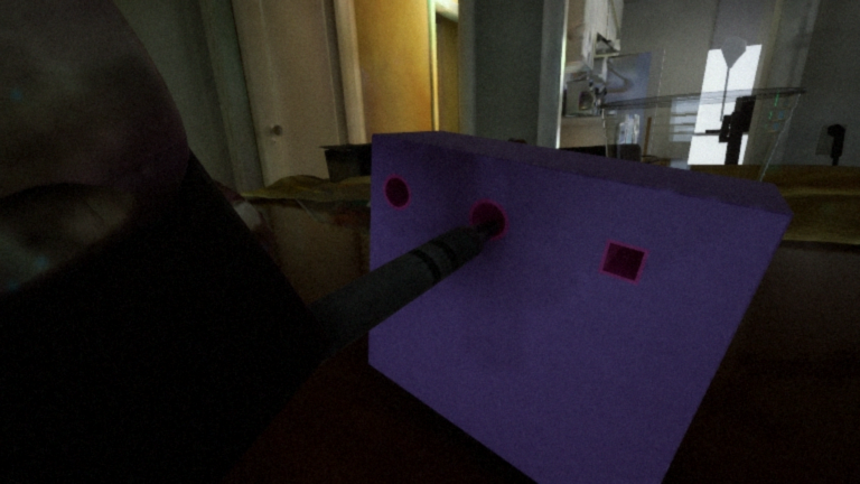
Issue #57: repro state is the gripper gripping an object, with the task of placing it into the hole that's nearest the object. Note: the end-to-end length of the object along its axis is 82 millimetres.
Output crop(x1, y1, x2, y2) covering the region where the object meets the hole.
crop(430, 160, 560, 290)
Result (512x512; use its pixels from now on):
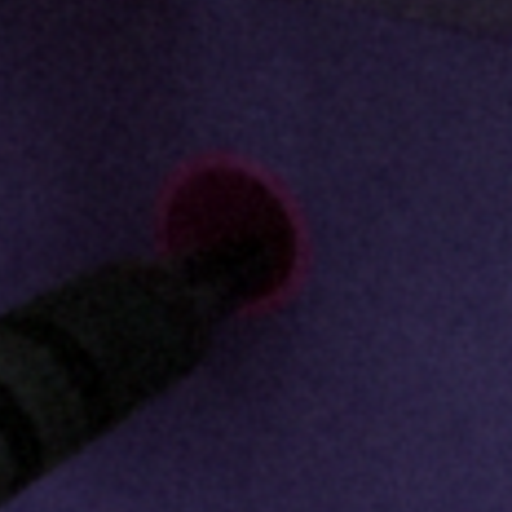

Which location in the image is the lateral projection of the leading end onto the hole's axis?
x=224, y=240

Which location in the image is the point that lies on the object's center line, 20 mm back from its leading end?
x=63, y=376

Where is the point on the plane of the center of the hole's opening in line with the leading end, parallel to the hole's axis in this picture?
x=262, y=252

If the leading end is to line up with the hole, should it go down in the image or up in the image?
Up

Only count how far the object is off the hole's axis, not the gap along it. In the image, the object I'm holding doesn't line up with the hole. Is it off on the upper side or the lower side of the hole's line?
lower

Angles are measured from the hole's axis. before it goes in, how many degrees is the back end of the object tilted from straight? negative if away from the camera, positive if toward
-3°

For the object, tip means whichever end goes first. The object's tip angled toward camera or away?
toward

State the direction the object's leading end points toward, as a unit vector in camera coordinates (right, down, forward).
[0.62, -0.34, 0.70]

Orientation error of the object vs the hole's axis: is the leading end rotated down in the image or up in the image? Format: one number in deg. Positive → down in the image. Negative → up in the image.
-4

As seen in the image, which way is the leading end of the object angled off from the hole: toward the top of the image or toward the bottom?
top

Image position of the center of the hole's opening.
x=229, y=238

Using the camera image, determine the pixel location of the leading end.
x=257, y=254

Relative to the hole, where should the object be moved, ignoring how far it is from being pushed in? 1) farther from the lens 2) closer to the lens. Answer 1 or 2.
1

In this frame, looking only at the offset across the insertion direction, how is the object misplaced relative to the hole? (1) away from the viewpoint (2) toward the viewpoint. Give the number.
2

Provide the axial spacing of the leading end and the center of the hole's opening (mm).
0.6 mm
